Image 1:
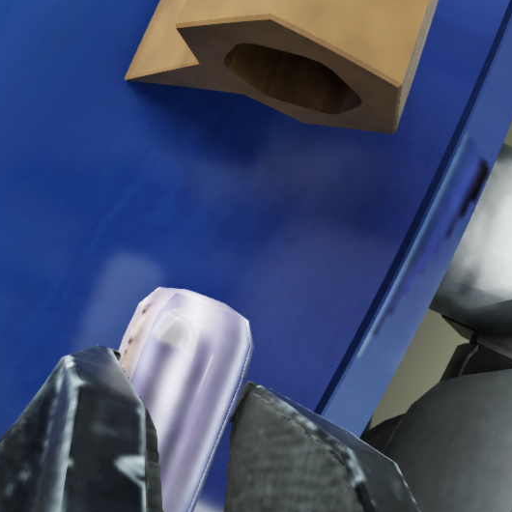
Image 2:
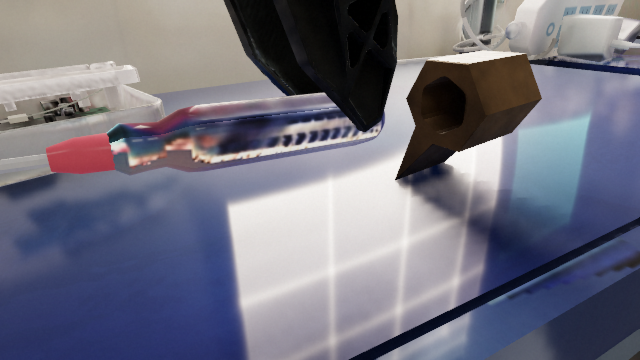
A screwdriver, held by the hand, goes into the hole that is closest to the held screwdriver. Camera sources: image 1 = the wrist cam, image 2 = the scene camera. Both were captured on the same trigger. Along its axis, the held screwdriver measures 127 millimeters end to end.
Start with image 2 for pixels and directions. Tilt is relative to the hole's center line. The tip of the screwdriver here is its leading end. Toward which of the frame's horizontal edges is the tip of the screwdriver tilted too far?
Toward the bottom edge
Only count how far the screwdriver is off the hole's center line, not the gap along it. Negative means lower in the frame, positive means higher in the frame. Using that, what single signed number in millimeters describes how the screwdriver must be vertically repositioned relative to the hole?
-2.6 mm
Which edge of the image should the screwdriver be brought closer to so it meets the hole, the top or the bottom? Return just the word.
bottom
